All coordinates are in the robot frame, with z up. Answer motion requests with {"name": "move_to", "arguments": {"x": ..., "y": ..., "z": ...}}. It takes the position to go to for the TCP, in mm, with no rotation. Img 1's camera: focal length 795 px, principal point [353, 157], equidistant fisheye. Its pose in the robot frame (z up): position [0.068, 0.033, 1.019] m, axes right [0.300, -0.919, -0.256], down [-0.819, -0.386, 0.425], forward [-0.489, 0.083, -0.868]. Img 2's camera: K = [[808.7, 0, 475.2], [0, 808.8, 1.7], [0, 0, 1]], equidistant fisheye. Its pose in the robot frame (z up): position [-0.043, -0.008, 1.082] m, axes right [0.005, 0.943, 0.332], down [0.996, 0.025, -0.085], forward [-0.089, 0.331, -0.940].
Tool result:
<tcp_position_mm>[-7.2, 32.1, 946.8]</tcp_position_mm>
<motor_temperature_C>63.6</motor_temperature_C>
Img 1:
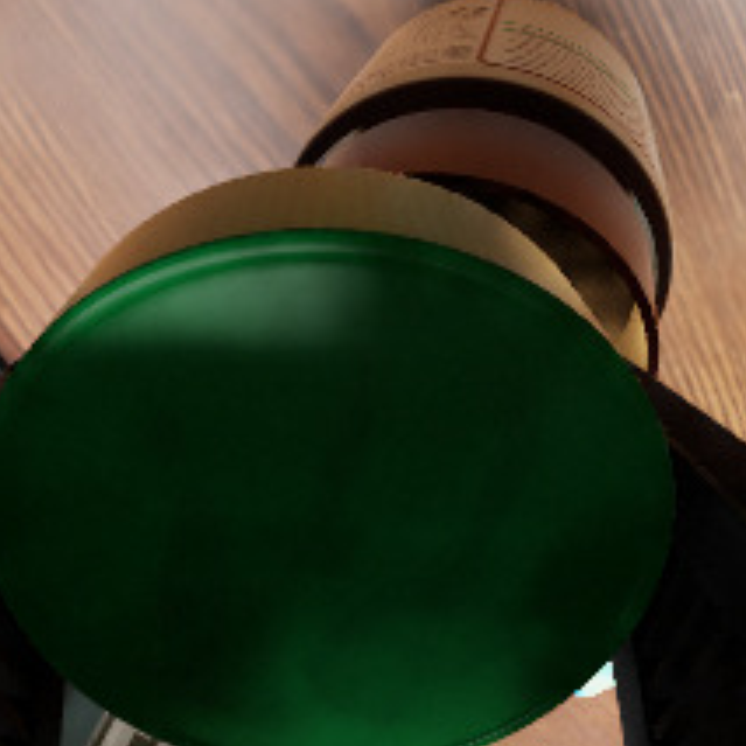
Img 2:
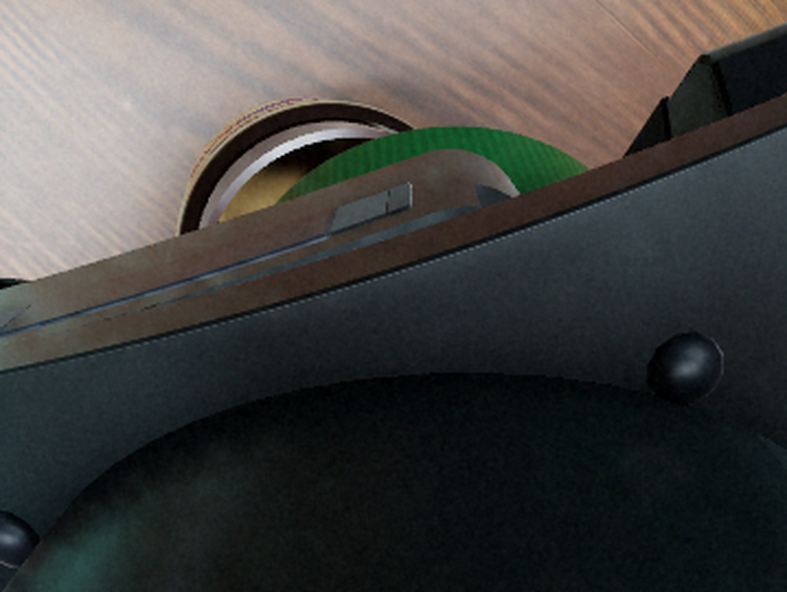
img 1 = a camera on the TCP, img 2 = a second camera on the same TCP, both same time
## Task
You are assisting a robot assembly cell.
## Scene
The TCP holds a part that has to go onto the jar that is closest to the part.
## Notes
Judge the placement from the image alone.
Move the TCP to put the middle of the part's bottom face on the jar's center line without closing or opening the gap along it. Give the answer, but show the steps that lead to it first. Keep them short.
Now at [-7.2, 32.1, 946.8]
Move by [0.0, -10.8, 0.0]
x: -7.2 + 0.0 = -7.2
y: 32.1 - 10.8 = 21.3
z: 946.8 + 0.0 = 946.8
Answer: {"name": "move_to", "arguments": {"x": -7.2, "y": 21.3, "z": 946.8}}
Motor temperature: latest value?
63.6 C
